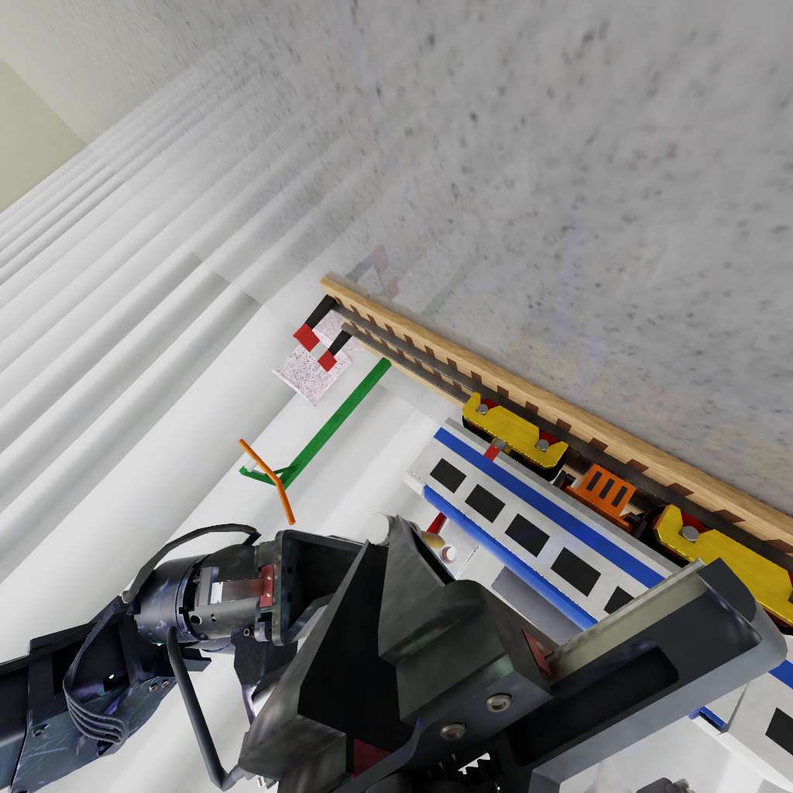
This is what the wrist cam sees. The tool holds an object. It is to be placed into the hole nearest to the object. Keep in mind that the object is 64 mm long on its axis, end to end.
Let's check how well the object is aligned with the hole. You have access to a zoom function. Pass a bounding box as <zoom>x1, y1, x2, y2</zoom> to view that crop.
<zoom>390, 500, 490, 600</zoom>
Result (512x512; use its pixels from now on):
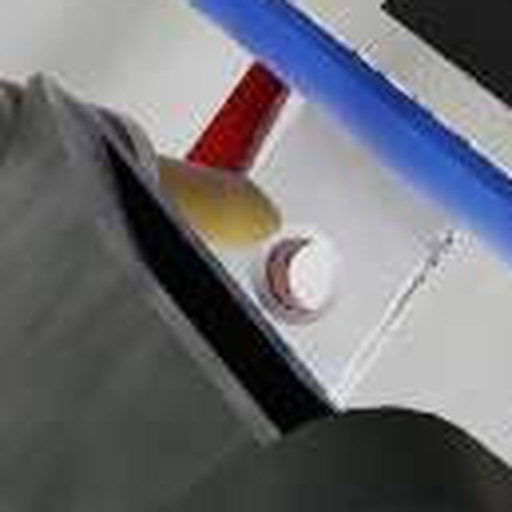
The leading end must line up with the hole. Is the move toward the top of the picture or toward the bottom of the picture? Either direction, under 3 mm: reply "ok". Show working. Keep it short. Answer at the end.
Leading end at (269, 220), hole at (296, 274)
Gap along the axis ≈ 18.1 mm
Pushed straight in, it lands at (288, 230)
Its miss has a component of 44.4 px toward the top of the picture
Scale that way ≈ 8.84 px/mm
Offset = 44.4 / 8.84 = 5.0 mm
So: down
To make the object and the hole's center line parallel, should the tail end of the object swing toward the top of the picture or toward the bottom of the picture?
down
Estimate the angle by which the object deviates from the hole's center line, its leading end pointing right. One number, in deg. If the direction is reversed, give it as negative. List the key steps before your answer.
Leading end at (269, 220)
50 mm back along its center line: (19, 163)
If it were straight, that would be at (196, 184)
The difference has a component of 184.7 px left
At about 10.46 px/mm, that's 184.7 / 10.46 = 17.7 mm
Its tail end leans asin(17.7 / 50) = 21° that way, so its leading end points right
So: 21
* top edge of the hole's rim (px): (293, 229)
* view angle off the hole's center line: 7 deg
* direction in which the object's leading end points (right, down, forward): [0.58, 0.42, 0.70]
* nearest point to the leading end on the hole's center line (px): (277, 268)
